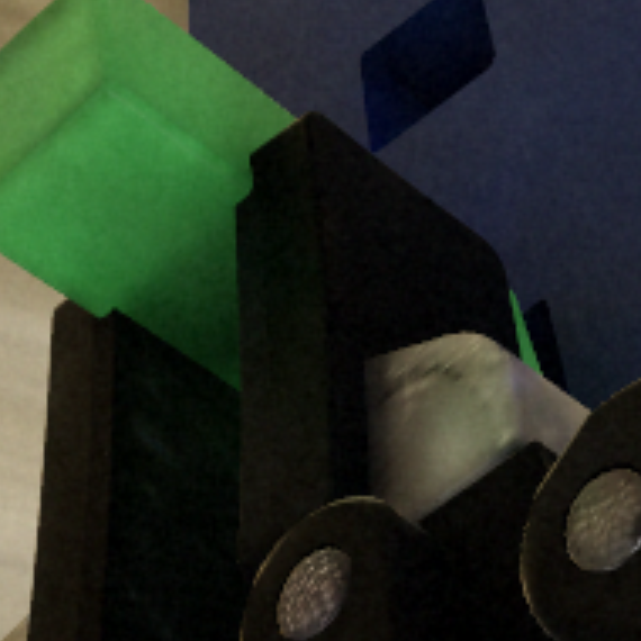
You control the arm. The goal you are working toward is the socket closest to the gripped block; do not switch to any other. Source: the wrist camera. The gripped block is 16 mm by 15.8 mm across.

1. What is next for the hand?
Turn the gripped block 5° clockwise, as seen from its rear end. Then slide it straight in.

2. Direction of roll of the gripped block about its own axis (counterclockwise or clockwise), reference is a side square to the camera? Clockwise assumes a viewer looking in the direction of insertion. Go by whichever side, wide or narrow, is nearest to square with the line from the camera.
clockwise

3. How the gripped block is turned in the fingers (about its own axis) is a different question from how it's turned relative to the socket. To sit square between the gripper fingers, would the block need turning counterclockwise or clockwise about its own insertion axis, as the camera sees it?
Clockwise

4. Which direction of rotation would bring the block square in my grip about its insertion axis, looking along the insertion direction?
Clockwise
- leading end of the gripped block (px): (470, 410)
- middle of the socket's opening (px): (485, 420)
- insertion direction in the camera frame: [0.68, 0.57, 0.46]
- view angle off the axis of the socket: 51°
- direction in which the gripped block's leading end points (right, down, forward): [0.67, 0.57, 0.47]
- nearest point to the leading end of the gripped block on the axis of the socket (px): (467, 407)
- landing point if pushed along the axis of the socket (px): (487, 422)
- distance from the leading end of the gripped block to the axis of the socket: 0.4 mm
